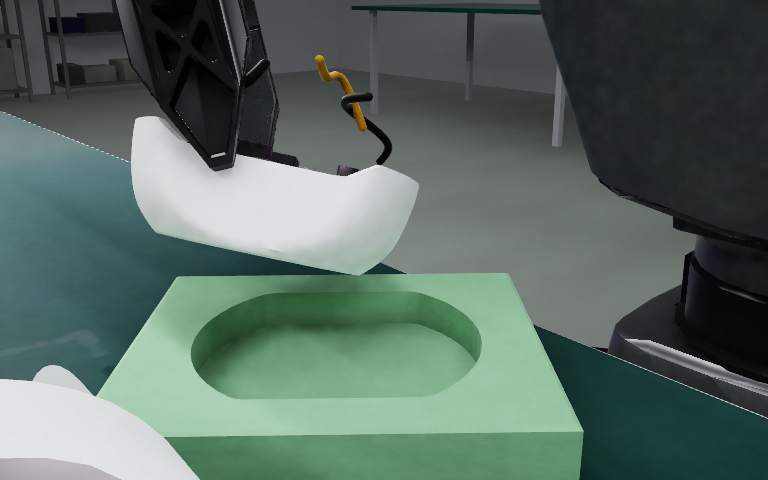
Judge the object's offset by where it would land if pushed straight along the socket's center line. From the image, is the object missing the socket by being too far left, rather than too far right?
Yes
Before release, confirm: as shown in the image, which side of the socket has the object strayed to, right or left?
Left
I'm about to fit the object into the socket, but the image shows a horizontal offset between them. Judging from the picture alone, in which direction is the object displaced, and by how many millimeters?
Left, 21.1 mm.
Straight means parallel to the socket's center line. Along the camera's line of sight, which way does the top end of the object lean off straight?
Away from the camera
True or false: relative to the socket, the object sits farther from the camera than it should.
True
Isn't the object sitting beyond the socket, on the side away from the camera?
Yes
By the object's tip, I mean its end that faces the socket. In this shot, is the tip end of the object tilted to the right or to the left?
It's tilted to the left.
